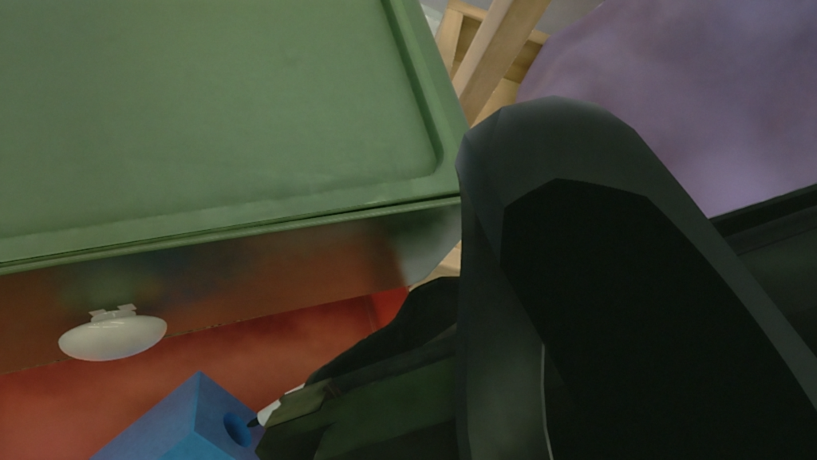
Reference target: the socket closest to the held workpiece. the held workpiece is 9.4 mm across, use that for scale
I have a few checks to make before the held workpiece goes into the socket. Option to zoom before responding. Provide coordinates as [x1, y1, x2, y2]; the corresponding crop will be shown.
[190, 360, 290, 460]
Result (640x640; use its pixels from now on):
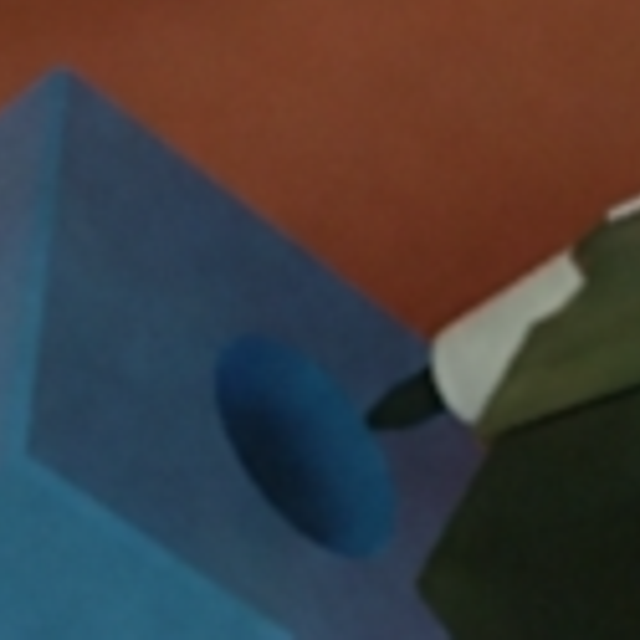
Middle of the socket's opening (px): (306, 444)
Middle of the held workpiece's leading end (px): (370, 422)
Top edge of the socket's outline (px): (231, 340)
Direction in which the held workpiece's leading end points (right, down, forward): [-0.88, 0.46, 0.07]
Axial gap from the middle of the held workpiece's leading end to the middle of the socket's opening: 2.2 mm
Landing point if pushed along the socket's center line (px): (333, 452)
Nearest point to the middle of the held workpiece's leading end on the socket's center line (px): (344, 413)

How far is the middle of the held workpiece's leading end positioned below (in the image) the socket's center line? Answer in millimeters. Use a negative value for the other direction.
1.1

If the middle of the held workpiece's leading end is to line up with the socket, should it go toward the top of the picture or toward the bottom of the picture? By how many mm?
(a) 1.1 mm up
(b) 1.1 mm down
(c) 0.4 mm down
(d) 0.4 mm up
a

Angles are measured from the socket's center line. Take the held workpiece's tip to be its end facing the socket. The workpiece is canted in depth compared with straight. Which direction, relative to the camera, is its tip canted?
Away from the camera

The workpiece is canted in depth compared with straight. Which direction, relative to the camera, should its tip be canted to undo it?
Toward the camera

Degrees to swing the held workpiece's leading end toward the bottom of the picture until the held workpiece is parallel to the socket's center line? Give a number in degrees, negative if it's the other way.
12

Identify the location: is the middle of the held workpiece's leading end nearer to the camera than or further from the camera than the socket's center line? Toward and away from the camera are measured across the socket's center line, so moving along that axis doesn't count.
Further

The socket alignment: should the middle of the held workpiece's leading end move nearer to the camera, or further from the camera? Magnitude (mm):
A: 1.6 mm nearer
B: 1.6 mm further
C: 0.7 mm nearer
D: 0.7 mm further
A
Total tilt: 13 degrees
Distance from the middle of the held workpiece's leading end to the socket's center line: 1.9 mm
